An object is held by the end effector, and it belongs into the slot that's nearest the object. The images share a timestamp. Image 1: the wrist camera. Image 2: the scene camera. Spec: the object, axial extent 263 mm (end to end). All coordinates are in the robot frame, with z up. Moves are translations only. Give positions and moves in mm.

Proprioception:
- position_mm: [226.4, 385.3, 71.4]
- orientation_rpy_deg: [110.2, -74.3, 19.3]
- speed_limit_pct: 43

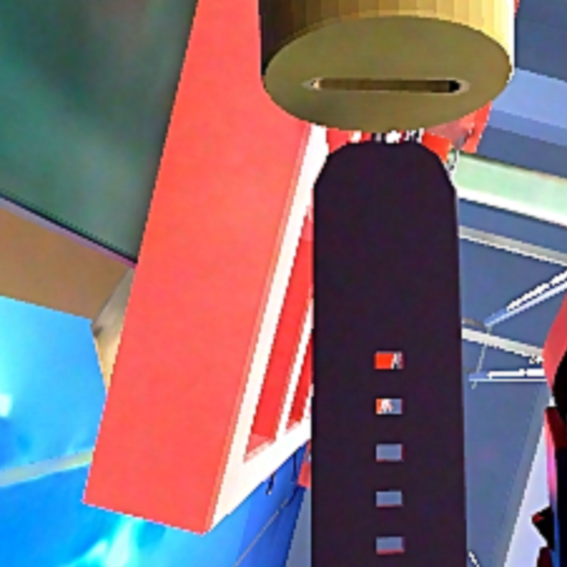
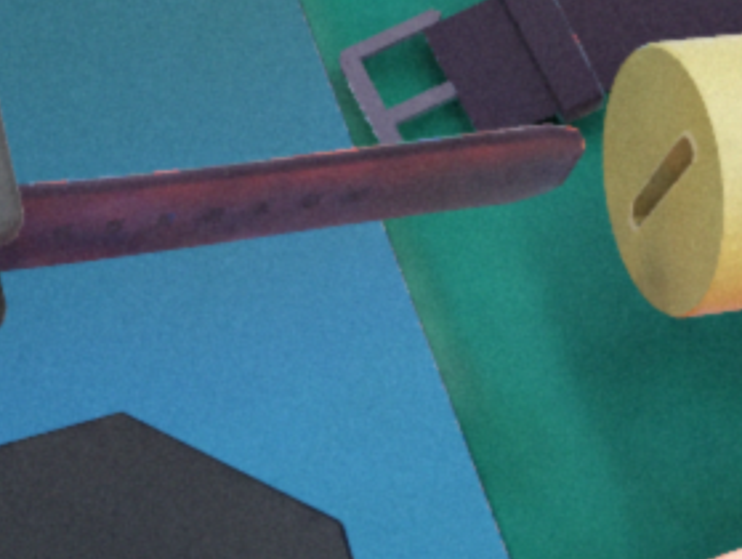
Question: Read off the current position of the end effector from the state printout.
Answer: [226.4, 385.3, 71.4]
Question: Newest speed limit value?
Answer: 43%
